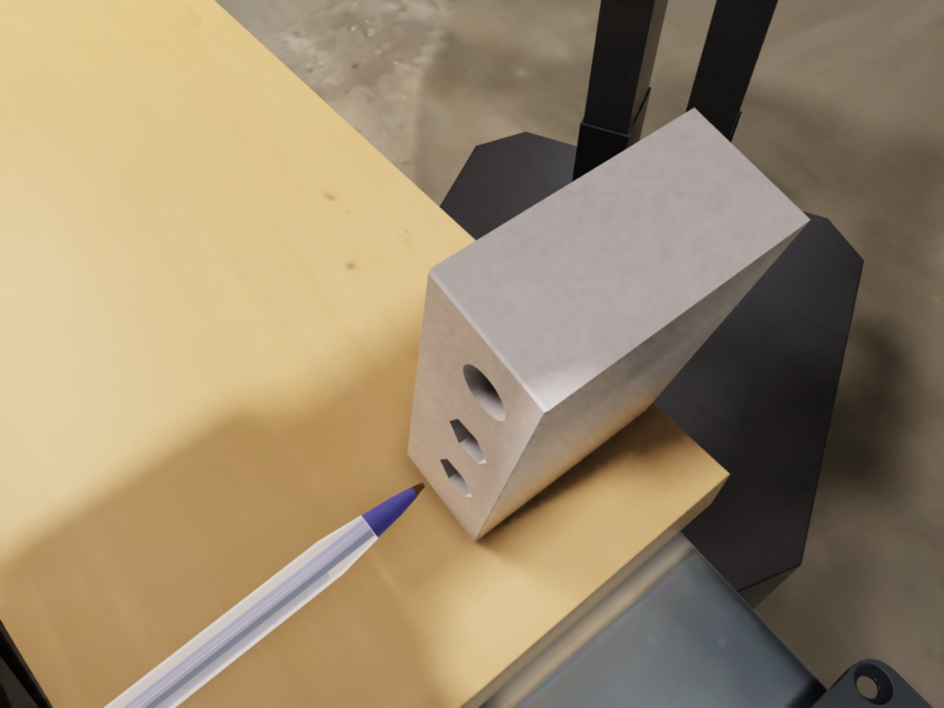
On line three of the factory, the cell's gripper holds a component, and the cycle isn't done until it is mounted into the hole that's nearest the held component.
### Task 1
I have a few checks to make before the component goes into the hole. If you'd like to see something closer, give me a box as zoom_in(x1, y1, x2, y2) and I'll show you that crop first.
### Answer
zoom_in(260, 360, 570, 670)
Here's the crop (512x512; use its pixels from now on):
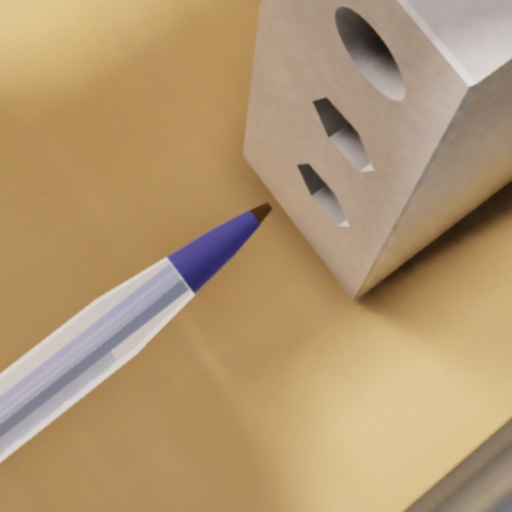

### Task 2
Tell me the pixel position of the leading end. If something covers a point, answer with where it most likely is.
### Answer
[271, 204]

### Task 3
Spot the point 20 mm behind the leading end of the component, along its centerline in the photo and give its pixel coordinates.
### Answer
[130, 315]

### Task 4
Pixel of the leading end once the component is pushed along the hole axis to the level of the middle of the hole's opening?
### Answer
[342, 153]

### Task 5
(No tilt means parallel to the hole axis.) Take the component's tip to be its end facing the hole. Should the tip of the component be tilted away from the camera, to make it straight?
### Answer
Yes

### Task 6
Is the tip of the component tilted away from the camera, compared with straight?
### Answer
No

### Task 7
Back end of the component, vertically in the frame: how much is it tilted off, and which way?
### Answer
2°, down

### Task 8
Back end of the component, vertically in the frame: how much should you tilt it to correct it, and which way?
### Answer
2°, up

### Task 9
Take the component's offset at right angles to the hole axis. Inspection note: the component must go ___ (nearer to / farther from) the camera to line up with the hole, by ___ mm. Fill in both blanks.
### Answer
Nearer to, 4 mm

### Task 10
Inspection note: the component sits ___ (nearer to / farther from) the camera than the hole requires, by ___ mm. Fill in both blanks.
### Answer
Farther from, 4 mm

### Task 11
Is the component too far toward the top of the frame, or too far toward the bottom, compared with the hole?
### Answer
Too far toward the bottom

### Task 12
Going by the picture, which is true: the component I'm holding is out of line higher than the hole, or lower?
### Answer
lower
